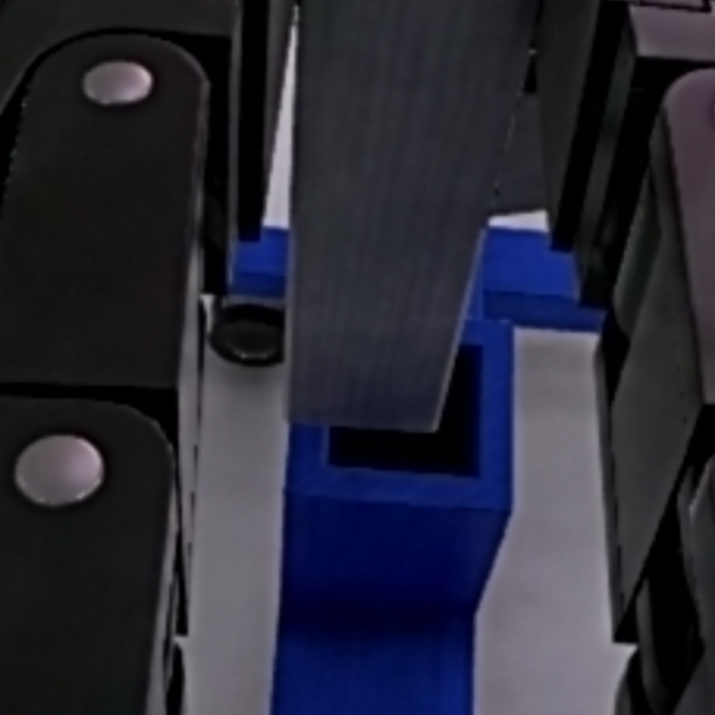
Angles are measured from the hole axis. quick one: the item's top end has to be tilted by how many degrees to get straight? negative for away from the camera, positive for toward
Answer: -4.3°
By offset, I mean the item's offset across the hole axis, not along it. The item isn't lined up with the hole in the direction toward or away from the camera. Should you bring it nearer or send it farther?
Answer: Farther
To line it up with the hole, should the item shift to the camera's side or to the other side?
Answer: the other side
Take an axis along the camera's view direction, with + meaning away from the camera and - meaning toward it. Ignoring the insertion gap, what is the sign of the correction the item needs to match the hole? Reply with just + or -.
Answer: +
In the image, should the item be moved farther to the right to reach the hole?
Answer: Yes
